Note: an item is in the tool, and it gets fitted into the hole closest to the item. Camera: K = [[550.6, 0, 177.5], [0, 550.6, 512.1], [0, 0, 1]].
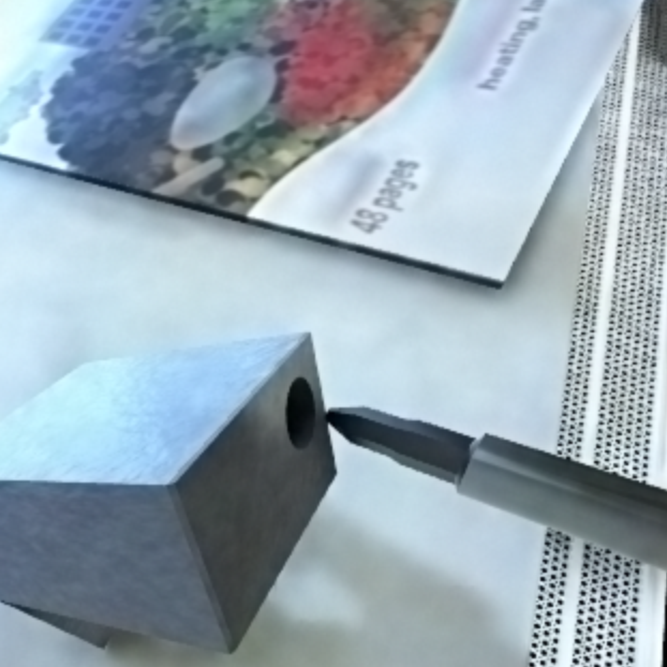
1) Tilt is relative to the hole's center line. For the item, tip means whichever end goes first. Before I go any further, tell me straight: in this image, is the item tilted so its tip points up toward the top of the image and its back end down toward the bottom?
Yes
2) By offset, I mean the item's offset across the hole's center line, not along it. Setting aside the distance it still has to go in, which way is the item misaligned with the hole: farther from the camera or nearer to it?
Farther
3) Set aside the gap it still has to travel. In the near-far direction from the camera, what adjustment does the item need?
Move it nearer the camera.
